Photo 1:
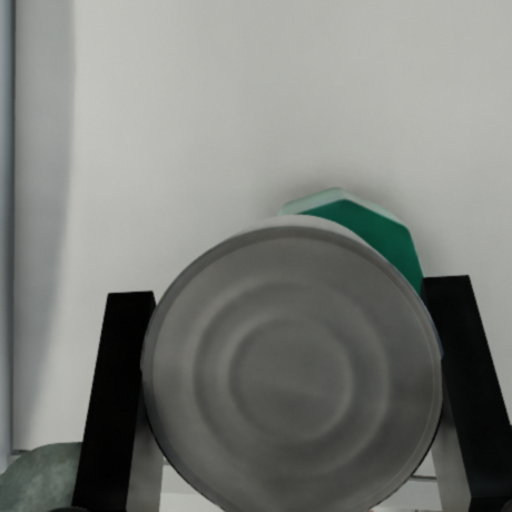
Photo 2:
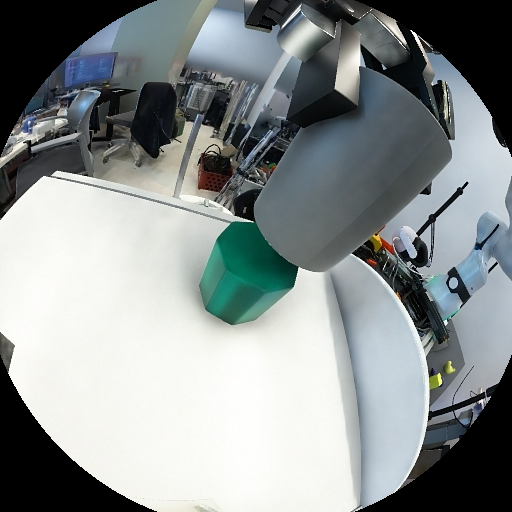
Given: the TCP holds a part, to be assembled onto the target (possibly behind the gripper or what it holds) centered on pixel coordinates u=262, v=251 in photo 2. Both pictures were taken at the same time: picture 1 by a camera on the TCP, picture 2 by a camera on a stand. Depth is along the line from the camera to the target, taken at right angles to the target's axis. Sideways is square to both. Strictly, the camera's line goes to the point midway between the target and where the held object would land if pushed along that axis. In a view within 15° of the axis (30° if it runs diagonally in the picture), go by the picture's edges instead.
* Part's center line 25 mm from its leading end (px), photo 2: [336, 185]
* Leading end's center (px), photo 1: [296, 313]
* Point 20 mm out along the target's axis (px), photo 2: [285, 218]
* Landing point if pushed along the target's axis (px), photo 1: [296, 298]

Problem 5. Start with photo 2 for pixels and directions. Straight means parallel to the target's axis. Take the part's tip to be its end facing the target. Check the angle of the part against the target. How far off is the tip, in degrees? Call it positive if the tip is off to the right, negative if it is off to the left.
-3°

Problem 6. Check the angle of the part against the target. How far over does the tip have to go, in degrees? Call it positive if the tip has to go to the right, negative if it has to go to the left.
+3°

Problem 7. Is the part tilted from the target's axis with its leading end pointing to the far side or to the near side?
Far side

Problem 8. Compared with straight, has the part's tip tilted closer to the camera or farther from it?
Farther from the camera.

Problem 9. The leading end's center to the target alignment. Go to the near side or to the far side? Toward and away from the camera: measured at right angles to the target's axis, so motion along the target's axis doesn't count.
Near side

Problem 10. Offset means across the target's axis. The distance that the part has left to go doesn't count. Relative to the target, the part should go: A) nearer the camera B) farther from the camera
A
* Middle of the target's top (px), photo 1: [339, 286]

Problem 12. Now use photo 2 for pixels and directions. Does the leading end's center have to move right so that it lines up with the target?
No
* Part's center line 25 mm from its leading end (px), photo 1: [294, 334]
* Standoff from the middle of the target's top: 15.2 mm
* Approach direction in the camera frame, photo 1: [0.06, -0.14, 0.99]
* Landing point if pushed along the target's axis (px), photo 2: [281, 251]
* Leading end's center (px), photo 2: [298, 229]
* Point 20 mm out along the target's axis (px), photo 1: [344, 305]
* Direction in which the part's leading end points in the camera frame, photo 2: [-0.43, 0.54, 0.72]

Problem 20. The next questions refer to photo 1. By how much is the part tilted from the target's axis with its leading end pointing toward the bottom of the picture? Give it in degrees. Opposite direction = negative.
4

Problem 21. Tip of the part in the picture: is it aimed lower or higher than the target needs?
lower
